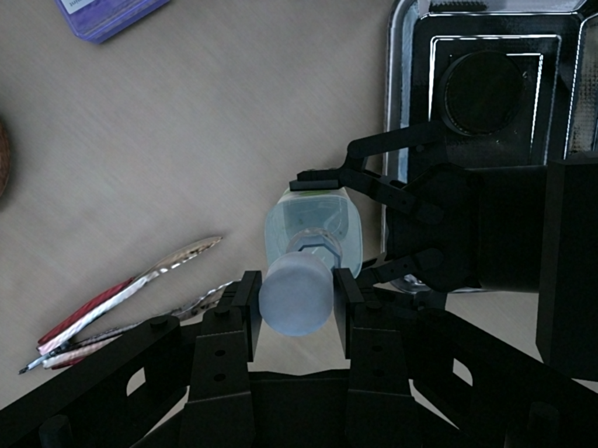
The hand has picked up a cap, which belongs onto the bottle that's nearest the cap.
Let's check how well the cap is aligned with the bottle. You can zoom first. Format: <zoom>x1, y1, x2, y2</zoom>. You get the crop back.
<zoom>220, 170, 390, 340</zoom>
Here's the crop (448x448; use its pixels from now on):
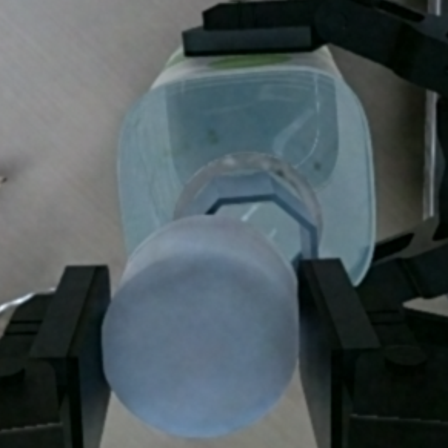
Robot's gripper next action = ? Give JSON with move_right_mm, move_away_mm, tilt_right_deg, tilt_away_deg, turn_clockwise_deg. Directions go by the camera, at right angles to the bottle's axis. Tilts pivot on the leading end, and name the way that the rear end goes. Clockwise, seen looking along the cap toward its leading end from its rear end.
{"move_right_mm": 9.2, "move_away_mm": -1.2, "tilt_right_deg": 2, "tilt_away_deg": 0, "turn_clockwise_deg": 0}
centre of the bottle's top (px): [252, 260]
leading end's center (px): [208, 300]
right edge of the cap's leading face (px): [298, 285]
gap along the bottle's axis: 13 mm
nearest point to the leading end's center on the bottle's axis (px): [258, 284]
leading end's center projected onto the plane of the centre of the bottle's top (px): [205, 274]
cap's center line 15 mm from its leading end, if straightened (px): [212, 335]
